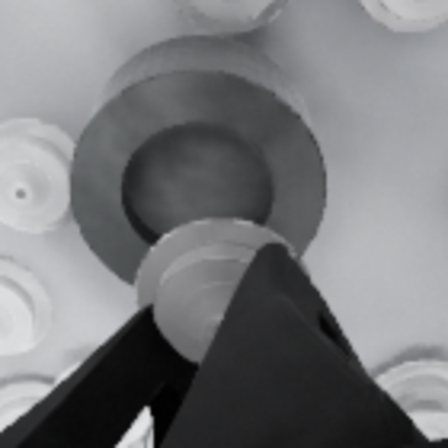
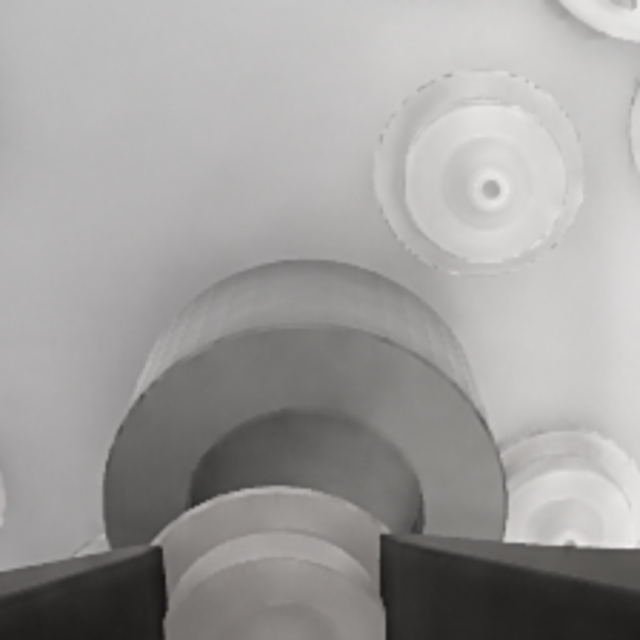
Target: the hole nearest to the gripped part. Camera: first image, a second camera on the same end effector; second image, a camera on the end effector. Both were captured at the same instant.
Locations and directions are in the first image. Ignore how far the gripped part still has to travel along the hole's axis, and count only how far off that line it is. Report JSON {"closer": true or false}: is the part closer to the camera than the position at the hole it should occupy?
{"closer": false}
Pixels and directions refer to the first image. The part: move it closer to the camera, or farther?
Closer
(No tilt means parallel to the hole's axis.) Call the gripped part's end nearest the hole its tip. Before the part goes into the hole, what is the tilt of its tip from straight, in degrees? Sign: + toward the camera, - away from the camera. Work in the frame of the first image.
+2°
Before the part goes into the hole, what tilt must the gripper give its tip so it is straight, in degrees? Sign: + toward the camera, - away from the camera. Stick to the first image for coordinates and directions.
-2°
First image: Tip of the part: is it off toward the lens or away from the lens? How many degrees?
Toward the lens, 2°
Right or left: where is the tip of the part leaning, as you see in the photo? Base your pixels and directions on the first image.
right
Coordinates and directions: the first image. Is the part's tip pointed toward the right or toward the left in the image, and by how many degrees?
Toward the right, 3°
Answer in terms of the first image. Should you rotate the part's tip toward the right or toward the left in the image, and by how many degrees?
Toward the left, 3°
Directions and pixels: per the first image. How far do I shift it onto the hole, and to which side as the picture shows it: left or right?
5.0 mm to the left
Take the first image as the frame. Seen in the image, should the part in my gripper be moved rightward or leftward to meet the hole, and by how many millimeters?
Leftward, 5.0 mm
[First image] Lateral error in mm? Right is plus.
5.0 mm
